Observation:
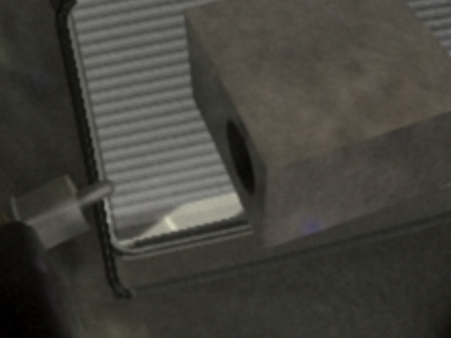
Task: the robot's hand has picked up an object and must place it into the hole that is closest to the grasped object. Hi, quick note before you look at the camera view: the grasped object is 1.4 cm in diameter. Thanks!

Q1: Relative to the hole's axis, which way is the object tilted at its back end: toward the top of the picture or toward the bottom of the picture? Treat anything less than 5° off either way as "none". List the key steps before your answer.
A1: Leading end at [114, 183]
10 mm back along its center line: [71, 204]
If it were straight, that would be at [68, 197]
The difference has a component of 7.8 px toward the bottom of the picture
At about 4.83 px/mm, that's 7.8 / 4.83 = 1.6 mm
Its back end leans asin(1.6 / 10) = 9° that way, so its leading end points toward the top of the picture
Final answer: Down
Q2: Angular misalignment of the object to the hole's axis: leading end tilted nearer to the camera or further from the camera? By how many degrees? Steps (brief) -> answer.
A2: If it were straight, the object would be seen about 88° from end-on
It's seen about 93° from end-on
Its back end leans 93 - 88 = 5° further from the camera, so its leading end points nearer to the camera
Final answer: 5° nearer
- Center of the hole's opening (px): [240, 157]
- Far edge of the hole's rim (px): [232, 159]
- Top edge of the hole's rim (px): [228, 120]
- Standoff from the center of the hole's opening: 27.6 mm
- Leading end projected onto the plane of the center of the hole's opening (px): [239, 145]
